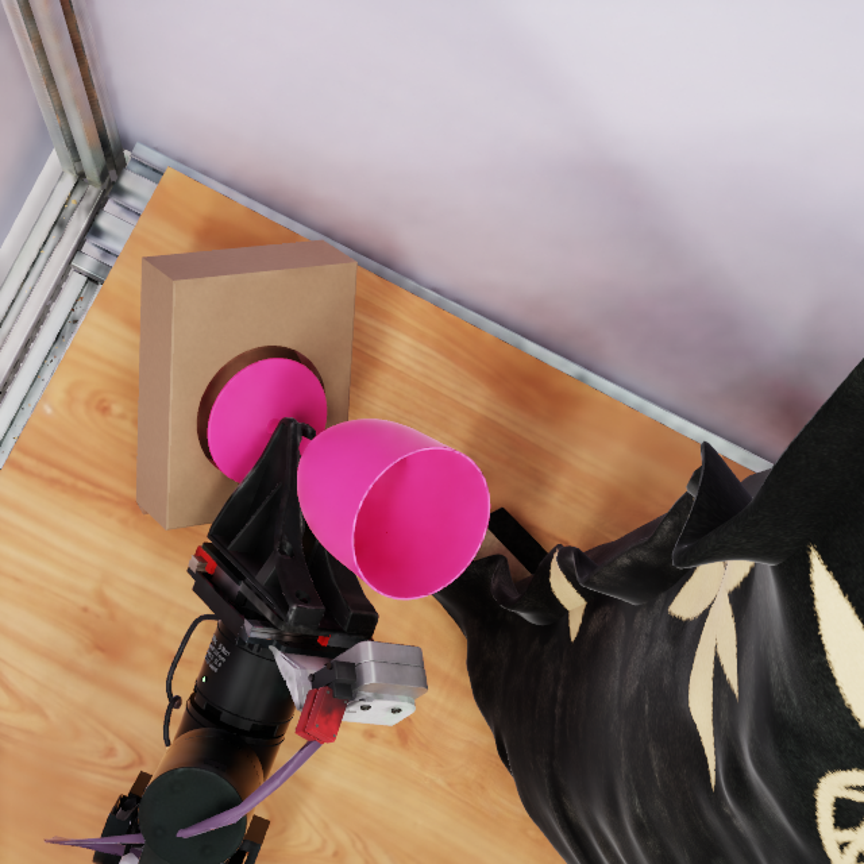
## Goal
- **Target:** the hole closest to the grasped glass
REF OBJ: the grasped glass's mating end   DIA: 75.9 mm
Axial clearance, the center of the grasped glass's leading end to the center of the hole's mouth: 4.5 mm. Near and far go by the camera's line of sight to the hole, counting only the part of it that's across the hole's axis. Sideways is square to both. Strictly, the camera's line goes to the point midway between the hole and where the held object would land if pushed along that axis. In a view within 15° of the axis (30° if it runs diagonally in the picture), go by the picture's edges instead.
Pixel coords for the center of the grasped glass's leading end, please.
(266,421)

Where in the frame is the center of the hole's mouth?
(262,413)

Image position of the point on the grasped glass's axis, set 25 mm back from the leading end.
(288,435)

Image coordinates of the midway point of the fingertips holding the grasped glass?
(304,429)

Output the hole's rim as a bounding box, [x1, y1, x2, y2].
[196, 346, 325, 479]

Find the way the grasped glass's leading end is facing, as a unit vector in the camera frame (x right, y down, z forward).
[-0.53, -0.31, 0.79]

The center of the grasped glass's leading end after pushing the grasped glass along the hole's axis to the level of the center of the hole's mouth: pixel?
(263,419)

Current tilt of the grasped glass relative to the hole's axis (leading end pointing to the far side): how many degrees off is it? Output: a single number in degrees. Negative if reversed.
-1

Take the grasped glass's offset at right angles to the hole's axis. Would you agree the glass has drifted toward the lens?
No

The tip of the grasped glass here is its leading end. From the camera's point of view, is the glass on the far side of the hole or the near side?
The far side

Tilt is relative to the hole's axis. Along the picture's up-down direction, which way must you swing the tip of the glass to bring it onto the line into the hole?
Upward
